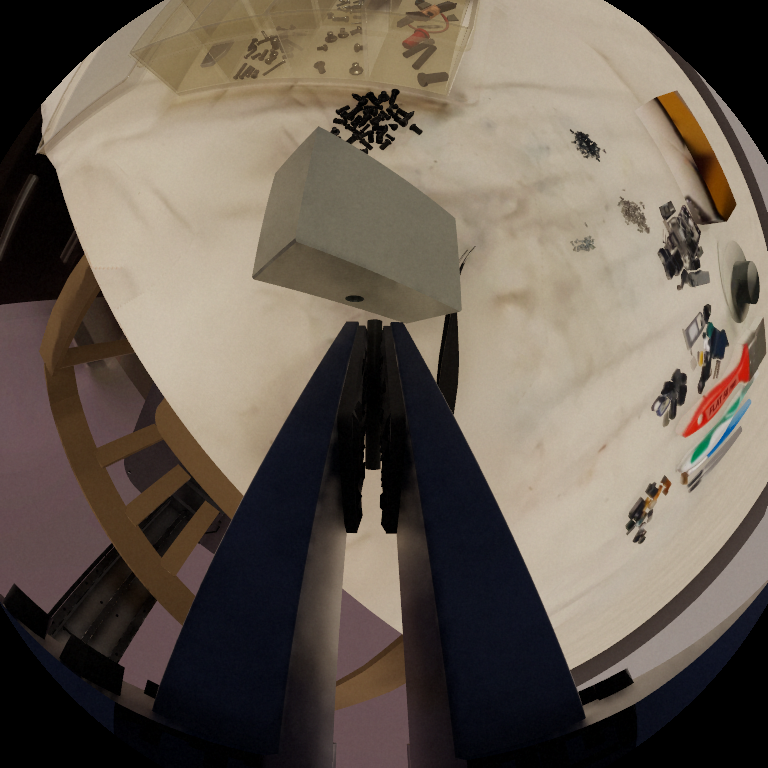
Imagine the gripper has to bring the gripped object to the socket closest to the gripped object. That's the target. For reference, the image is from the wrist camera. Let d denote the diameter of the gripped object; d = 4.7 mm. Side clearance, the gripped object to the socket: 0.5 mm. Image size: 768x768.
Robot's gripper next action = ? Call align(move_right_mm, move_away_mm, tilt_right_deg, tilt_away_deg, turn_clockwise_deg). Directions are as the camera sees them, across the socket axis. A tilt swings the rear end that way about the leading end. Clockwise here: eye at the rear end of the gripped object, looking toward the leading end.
align(-6.4, -4.1, -1, -1, 0)
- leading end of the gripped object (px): (374, 321)
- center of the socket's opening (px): (354, 298)
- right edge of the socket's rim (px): (364, 299)
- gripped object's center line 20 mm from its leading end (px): (373, 385)
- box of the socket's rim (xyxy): [345, 295, 364, 302]
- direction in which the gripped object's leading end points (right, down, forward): [0.01, -1.00, 0.08]
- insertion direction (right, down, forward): [0.02, -1.00, 0.09]
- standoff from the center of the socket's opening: 6 mm
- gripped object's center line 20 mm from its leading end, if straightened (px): (373, 385)
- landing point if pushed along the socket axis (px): (375, 304)
